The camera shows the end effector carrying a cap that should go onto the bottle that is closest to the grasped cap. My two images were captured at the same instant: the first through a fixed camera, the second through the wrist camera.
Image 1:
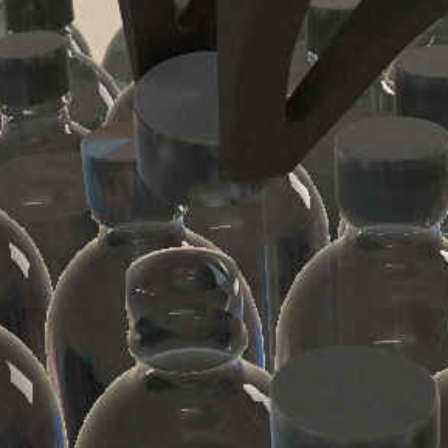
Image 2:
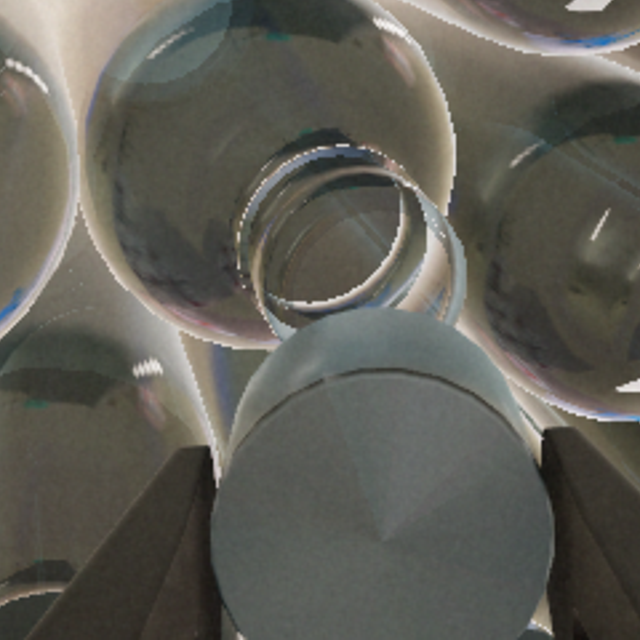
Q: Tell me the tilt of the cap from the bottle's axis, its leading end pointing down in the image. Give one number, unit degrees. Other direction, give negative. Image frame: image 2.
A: 7
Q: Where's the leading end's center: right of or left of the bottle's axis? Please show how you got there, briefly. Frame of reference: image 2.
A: Leading end at (377, 453), bottle at (373, 291)
Gap along the axis ≈ 29.2 mm
Pushed straight on, it lands at (303, 326)
Its miss has a component of 70.8 px left
Scale that way ≈ 8.17 px/mm
Offset = 70.8 / 8.17 = 8.7 mm
So: left
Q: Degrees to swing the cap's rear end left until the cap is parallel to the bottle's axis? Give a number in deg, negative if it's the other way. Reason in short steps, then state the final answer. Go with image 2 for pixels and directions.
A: Leading end at (377, 453)
10 mm back along its center line: (380, 501)
If it were straight, that would be at (412, 512)
The difference has a component of 31.0 px left
At about 11.15 px/mm, that's 31.0 / 11.15 = 2.8 mm
Its rear end leans asin(2.8 / 10) = 16° that way, so its leading end points right
So: -16
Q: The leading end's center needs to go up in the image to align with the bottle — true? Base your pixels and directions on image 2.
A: yes
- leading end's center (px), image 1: (206, 159)
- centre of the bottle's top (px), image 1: (181, 272)
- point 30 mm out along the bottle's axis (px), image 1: (170, 146)
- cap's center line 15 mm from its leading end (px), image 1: (204, 101)
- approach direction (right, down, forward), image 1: [0.14, 0.90, 0.41]
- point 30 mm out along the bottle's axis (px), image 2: (466, 411)
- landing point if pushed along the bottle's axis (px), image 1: (215, 284)
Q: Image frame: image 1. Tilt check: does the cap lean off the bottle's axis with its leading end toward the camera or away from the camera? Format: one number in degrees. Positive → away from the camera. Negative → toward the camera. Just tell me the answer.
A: 18
